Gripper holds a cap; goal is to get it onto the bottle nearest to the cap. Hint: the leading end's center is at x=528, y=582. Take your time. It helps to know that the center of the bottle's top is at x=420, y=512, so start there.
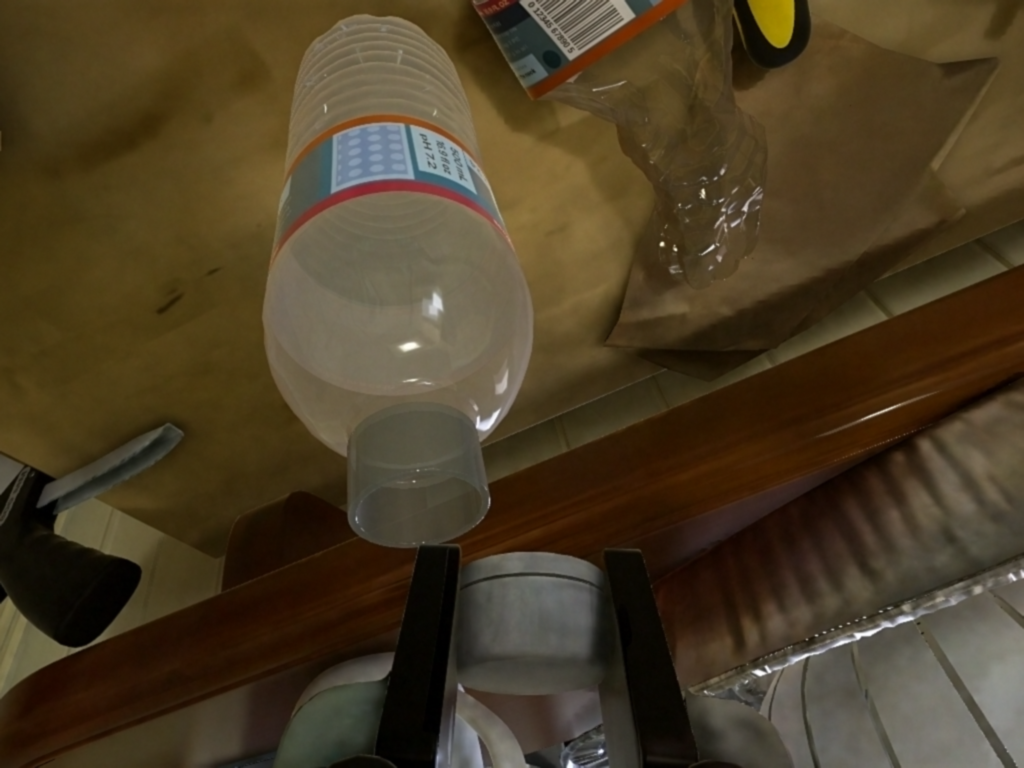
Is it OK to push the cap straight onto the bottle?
Not yet. Tilt the cap's tail end 11 deg right and 4 deg to the near side, pivoting on its leading end. Shift the cap 16.9 mm left and 3.1 mm to the near side. Then guide it straight on.

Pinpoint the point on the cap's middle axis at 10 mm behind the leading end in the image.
x=529, y=642

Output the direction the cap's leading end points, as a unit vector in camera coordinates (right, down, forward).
[0.00, -0.77, 0.63]

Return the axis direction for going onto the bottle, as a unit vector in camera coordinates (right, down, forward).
[-0.18, -0.71, 0.68]

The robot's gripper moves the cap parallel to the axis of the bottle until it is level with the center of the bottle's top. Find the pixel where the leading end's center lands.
x=511, y=505

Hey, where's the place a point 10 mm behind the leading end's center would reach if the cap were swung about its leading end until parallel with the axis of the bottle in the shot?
x=541, y=640

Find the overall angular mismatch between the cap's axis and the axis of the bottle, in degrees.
11
